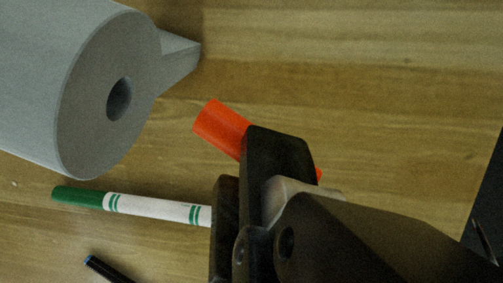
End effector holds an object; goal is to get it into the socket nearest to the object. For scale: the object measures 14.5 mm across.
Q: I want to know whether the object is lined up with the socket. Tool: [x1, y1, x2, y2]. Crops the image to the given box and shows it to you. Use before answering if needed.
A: [80, 0, 300, 220]
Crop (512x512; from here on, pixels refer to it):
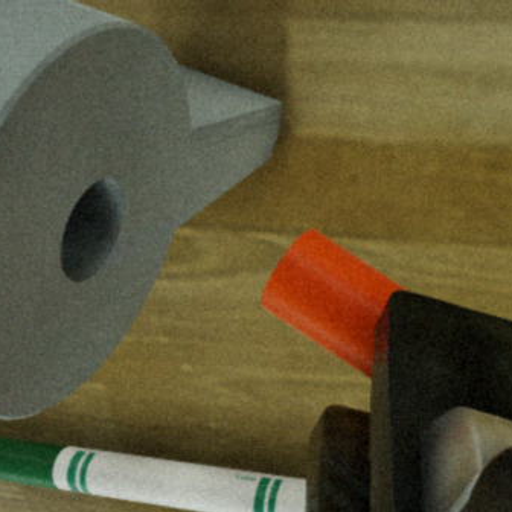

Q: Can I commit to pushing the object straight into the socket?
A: Not yet. Swing the object's rear end 13° up in the image, pivoting on its leading end. Shift the object 0.0053 m down in the image. Then push it straight in.
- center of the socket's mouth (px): (94, 230)
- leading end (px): (287, 267)
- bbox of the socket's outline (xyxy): [60, 178, 123, 281]
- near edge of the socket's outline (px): (67, 222)
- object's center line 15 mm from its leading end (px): (368, 320)
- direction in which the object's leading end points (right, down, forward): [-0.83, -0.55, 0.05]
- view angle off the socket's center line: 64°
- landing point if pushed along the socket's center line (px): (105, 199)
